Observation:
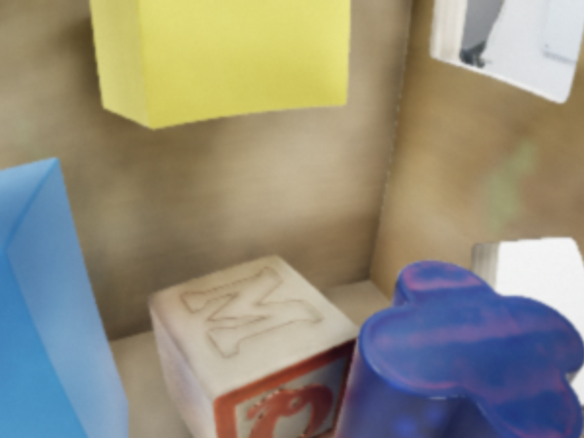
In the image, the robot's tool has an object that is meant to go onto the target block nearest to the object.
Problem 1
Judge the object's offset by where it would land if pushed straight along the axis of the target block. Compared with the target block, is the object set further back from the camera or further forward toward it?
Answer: Further back
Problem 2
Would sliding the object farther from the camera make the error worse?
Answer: Yes
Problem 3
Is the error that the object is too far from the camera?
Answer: Yes
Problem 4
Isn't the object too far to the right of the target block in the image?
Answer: No
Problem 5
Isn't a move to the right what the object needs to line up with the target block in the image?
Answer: Yes
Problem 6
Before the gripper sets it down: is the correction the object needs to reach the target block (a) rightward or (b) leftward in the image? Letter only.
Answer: a
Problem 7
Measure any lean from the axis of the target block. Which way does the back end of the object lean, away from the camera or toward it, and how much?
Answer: Away from the camera, 3 degrees.
